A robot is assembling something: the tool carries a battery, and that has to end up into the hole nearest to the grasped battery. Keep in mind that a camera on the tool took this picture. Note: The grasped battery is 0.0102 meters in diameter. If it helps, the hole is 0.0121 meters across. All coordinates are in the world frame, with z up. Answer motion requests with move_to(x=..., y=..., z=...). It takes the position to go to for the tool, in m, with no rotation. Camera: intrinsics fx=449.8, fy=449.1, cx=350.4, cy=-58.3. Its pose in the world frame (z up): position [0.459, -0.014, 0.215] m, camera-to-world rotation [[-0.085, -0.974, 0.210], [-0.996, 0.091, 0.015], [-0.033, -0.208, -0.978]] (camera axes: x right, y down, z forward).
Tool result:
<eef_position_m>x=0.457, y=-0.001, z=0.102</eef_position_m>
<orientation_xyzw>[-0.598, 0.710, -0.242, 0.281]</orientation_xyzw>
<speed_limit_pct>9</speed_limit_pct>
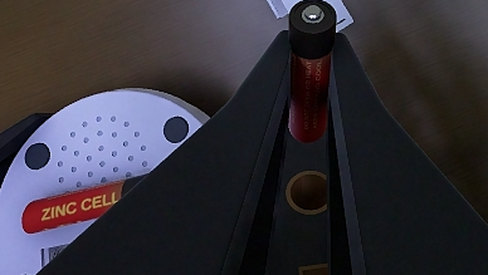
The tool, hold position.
move_to(x=0.457, y=-0.001, z=0.102)

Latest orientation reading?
[-0.598, 0.710, -0.242, 0.281]
